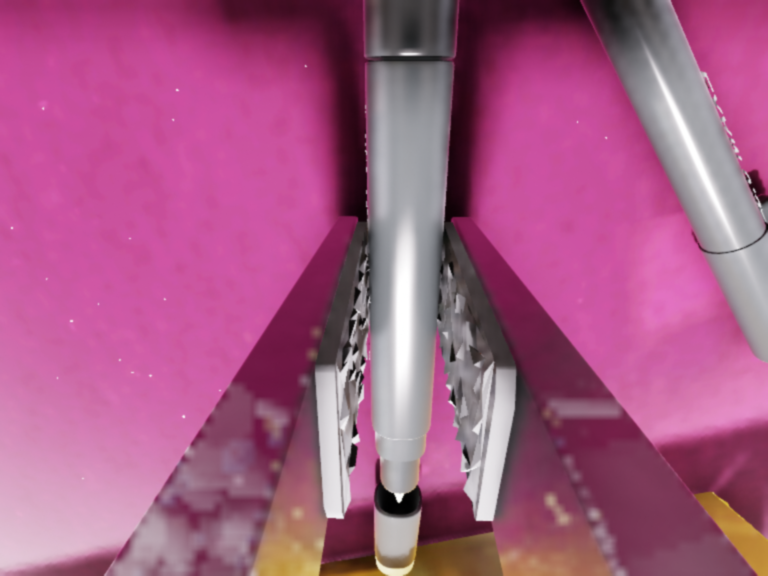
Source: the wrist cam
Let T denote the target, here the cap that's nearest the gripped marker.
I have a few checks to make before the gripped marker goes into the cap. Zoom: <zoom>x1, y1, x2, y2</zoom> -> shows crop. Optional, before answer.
<zoom>330, 410, 470, 550</zoom>
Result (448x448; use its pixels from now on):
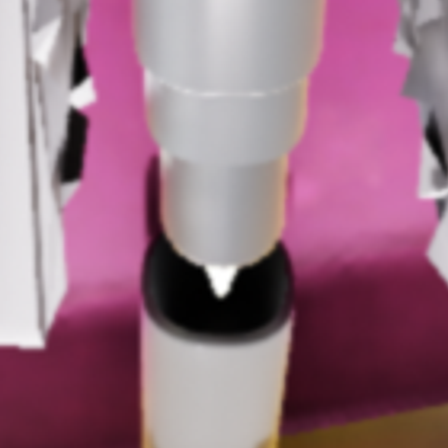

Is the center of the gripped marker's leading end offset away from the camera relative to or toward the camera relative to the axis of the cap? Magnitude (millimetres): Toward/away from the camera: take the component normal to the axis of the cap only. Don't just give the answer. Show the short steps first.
Leading end at [220, 289], cap at [218, 273]
Gap along the axis ≈ 0.9 mm
Pushed straight in, it lands at [220, 297]
Its miss has a component of 23.2 px toward the camera
Scale that way ≈ 9.96 px/mm
Offset = 23.2 / 9.96 = 2.3 mm
Answer: toward, 2.3 mm

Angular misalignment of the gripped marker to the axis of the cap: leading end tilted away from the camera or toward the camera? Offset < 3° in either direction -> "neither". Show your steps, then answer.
Leading end at [220, 289]
30 mm back along its center line: [227, 23]
If it were straight, that would be at [236, 16]
The difference has a component of 6.9 px toward the camera
At about 9.01 px/mm, that's 6.9 / 9.01 = 0.8 mm
Its rear end leans asin(0.8 / 30) = 2° that way, so its leading end points away from the camera
Answer: neither

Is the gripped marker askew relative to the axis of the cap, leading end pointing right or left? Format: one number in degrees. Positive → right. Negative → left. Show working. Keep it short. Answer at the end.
Leading end at [220, 289]
30 mm back along its center line: [227, 23]
If it were straight, that would be at [236, 16]
The difference has a component of 8.8 px left
At about 13.08 px/mm, that's 8.8 / 13.08 = 0.7 mm
Its rear end leans asin(0.7 / 30) = 1° that way, so its leading end points right
Answer: +1

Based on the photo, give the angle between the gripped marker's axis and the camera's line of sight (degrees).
37°

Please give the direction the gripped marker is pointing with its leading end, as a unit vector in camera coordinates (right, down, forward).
[0.00, 0.90, 0.44]

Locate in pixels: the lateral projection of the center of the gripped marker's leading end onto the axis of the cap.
[218, 266]
